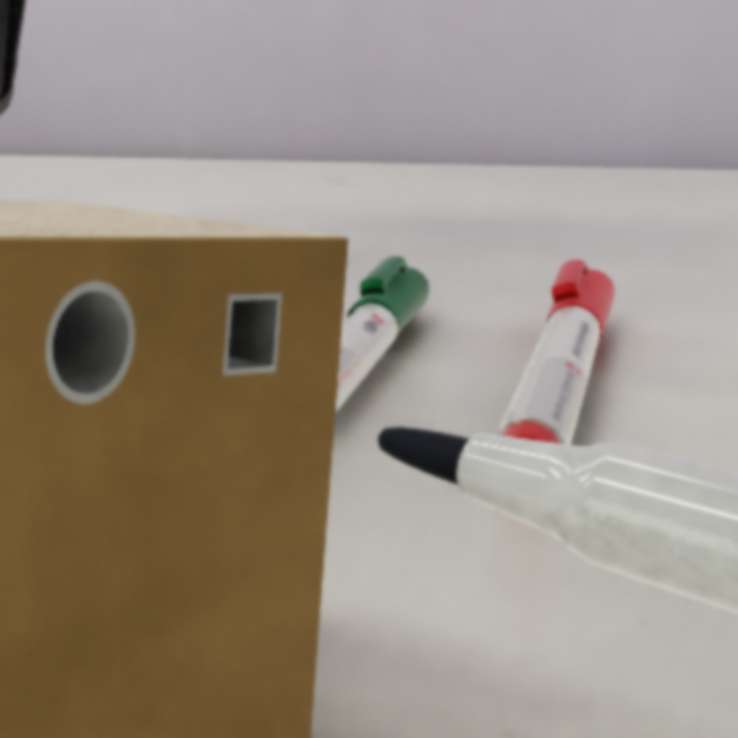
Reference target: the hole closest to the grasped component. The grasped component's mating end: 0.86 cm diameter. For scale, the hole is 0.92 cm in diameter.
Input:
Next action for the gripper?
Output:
Tilt the grasped component's back end 2.4 deg up in the image and 6.7 deg towards the camera, pivoting on its leading end. Shift the grasped component 0.2 cm up in the image and 0.1 cm away from the camera. Then push it straight in.
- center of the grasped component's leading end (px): (379, 437)
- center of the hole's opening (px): (91, 342)
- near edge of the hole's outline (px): (54, 333)
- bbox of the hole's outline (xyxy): [53, 290, 127, 393]
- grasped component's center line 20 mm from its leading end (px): (668, 521)
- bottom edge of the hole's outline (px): (79, 393)
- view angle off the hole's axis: 45.7 deg
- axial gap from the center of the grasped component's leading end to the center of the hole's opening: 3.1 cm
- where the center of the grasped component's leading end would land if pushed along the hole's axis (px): (81, 363)
